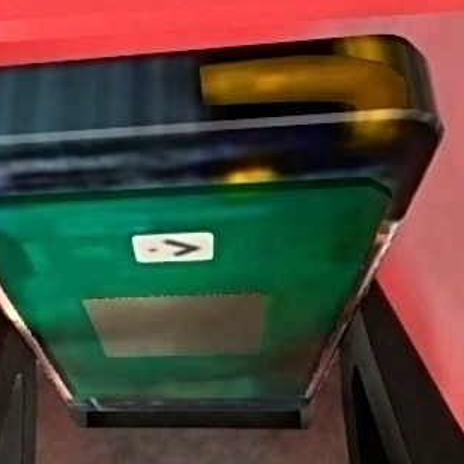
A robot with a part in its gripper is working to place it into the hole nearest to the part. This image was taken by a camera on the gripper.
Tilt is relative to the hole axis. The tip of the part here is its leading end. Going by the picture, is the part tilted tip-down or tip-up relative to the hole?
tip-down
